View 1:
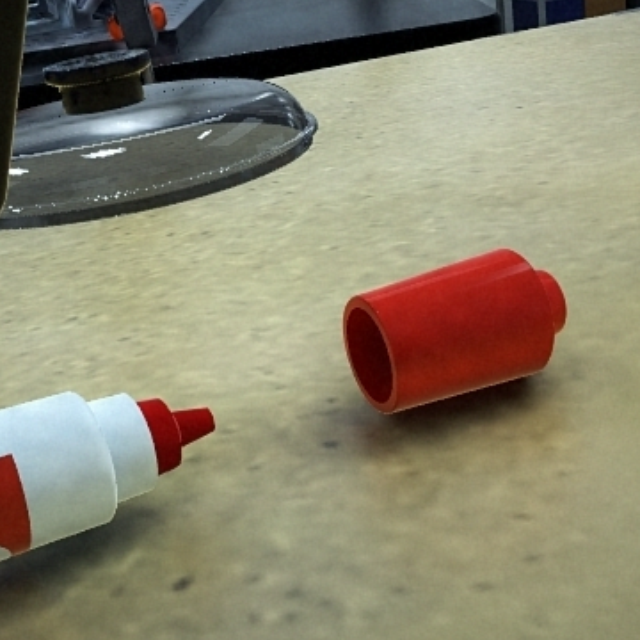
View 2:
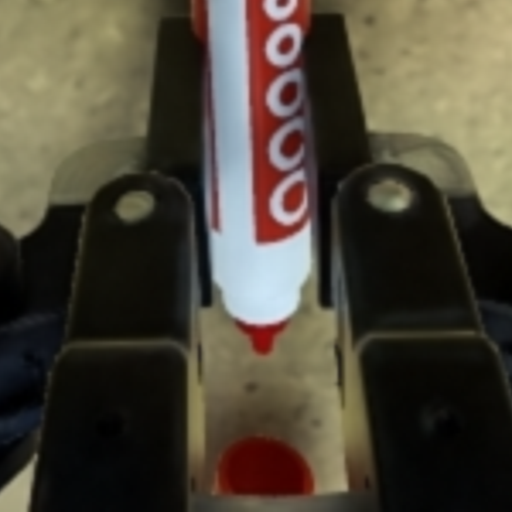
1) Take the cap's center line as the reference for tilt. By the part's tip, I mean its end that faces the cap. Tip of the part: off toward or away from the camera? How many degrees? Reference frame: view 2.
Away, 5°

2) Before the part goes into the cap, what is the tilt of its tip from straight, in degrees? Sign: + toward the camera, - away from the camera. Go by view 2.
-5°

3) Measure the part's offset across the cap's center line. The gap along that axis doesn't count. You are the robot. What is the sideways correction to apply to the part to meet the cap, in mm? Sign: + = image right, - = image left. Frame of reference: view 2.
+3 mm

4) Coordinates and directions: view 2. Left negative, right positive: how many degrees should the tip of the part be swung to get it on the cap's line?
-8°
